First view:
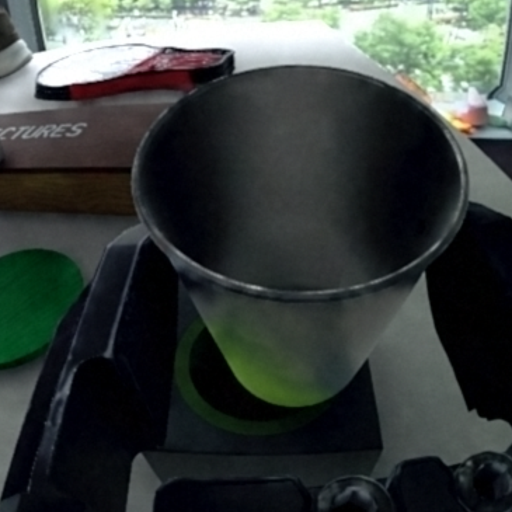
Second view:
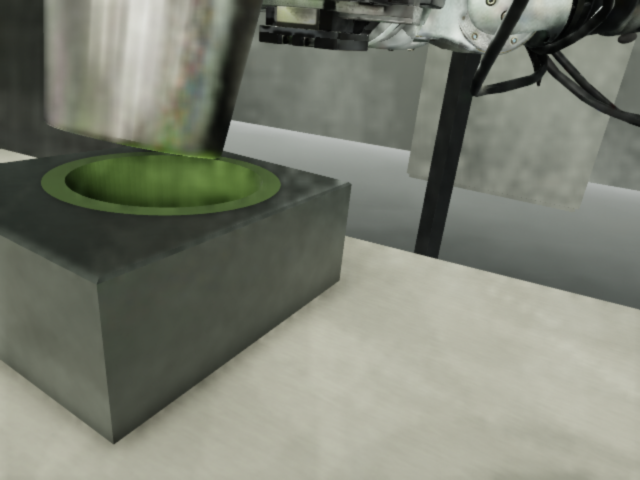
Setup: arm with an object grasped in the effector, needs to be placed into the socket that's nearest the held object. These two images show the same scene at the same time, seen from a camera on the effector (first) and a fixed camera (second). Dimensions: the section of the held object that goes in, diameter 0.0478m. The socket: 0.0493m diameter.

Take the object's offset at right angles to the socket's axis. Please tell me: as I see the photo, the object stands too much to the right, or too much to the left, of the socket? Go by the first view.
Too much to the right
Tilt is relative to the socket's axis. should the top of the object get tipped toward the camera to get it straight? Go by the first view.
no
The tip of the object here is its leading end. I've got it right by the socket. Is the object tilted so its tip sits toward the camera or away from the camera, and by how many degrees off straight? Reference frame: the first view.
Tip away from the camera, 13°
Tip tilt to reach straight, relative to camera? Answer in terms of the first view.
13° toward the camera.
